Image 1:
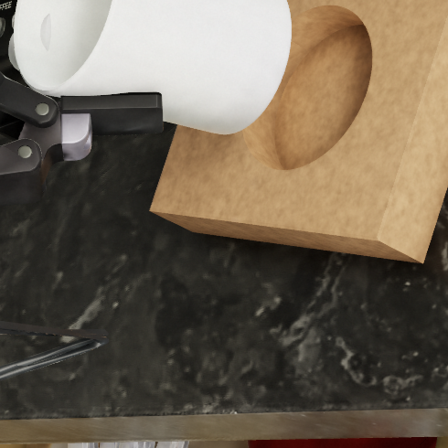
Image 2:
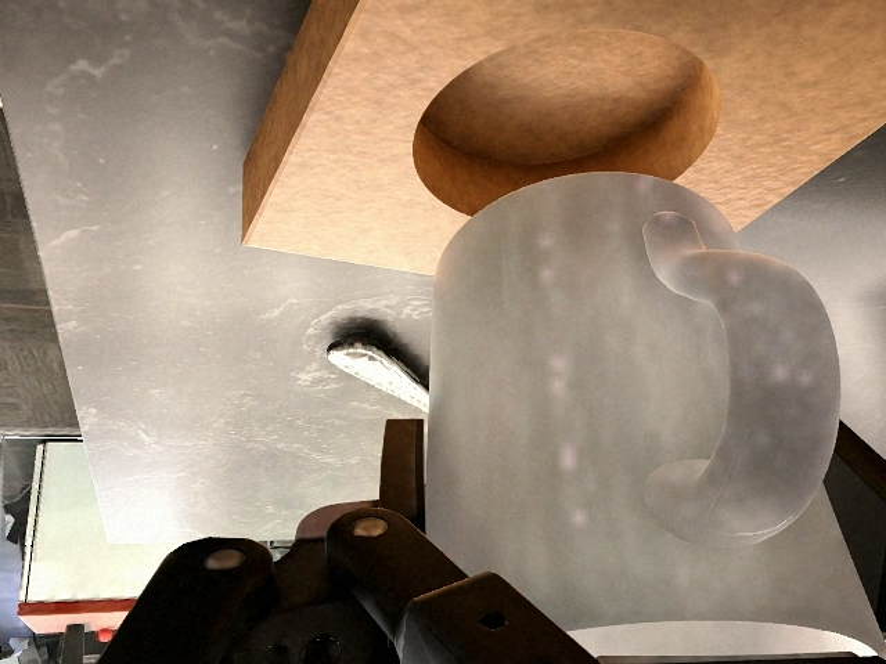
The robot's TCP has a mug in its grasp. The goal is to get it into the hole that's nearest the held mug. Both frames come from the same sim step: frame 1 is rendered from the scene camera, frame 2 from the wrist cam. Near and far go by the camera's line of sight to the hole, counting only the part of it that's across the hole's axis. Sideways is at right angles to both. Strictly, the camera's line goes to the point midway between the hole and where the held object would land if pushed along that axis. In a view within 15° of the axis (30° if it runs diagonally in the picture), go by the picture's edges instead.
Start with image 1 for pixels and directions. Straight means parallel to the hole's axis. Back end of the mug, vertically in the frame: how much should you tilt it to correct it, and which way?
10°, up

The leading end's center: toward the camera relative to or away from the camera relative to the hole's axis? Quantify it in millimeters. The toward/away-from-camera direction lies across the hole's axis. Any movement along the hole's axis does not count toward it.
Toward, 1 mm

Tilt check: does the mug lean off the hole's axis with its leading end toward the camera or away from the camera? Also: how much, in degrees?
Toward, 5 degrees

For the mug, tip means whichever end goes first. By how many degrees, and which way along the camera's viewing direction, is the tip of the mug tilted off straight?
5° toward the camera
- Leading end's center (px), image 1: [244, 56]
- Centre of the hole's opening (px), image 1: [305, 87]
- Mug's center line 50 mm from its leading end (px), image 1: [139, 23]
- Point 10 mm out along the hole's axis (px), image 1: [288, 77]
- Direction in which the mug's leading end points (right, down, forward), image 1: [0.78, 0.17, 0.60]
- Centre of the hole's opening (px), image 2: [564, 142]
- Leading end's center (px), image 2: [583, 275]
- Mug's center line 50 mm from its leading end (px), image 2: [613, 490]
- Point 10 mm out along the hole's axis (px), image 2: [570, 178]
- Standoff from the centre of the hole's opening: 36 mm
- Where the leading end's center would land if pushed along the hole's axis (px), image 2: [559, 142]
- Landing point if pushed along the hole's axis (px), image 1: [304, 90]
